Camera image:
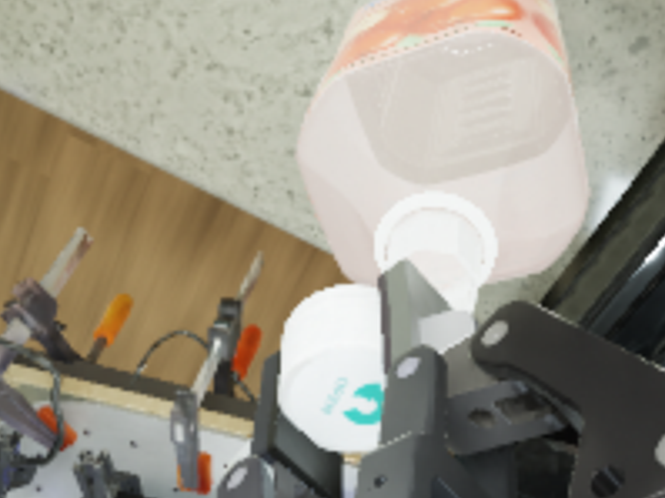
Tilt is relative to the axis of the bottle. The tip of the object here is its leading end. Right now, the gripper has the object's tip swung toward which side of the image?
Left
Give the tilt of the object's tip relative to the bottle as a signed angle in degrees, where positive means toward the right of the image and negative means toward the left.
-8°
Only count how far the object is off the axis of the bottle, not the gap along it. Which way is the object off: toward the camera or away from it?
Away from the camera, 2.7 mm.
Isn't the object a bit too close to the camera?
No
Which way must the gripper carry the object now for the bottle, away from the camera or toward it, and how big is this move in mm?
Toward the camera, 2.7 mm.
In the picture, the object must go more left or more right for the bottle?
More right
